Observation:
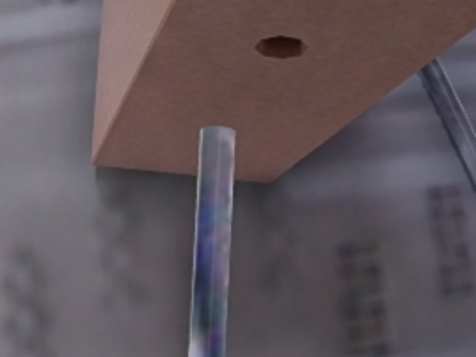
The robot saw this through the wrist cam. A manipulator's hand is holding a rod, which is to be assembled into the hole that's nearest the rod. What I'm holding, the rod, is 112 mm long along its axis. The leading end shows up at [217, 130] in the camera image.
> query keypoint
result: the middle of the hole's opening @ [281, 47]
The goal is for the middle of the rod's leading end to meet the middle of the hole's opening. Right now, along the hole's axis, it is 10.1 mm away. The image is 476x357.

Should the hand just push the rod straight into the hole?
No. Tilt the rod's tail end 5° toward the viewer, pivoting on its leading end. Shift the rod 8 mm to the right and 6 mm toward the viewer. Then guide it straight in.
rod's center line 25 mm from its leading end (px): [208, 312]
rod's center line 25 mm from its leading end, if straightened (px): [213, 311]
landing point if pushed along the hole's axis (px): [219, 63]
